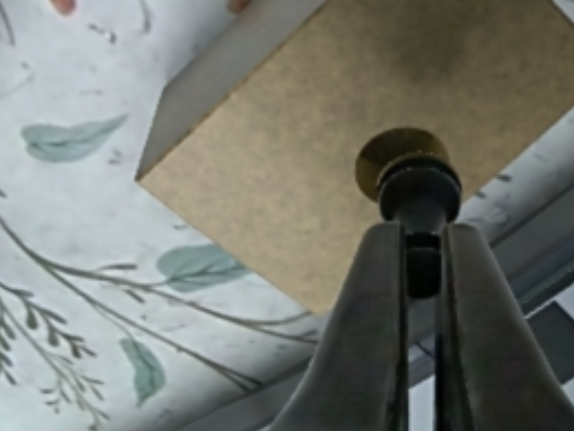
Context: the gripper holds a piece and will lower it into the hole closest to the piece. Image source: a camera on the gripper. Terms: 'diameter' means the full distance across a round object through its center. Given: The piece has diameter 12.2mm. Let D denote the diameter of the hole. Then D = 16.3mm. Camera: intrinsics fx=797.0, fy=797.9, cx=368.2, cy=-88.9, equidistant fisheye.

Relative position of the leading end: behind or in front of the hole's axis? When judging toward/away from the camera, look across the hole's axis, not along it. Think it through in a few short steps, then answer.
Leading end at (419, 186), hole at (402, 168)
Gap along the axis ≈ 17.9 mm
Pushed straight in, it lands at (402, 128)
Its miss has a component of 39.0 px toward the viewer
Scale that way ≈ 5.05 px/mm
Offset = 39.0 / 5.05 = 7.7 mm
=> In front
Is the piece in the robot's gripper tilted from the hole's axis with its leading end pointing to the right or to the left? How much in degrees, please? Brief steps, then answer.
Leading end at (419, 186)
20 mm back along its center line: (421, 270)
If it were straight, that would be at (443, 271)
The difference has a component of 21.2 px to the left
At about 8.12 px/mm, that's 21.2 / 8.12 = 2.6 mm
Its rear end leans asin(2.6 / 20) = 7° that way, so its leading end points to the right
=> 7° right
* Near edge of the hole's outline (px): (391, 128)
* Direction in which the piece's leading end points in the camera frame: [0.04, -0.22, 0.98]
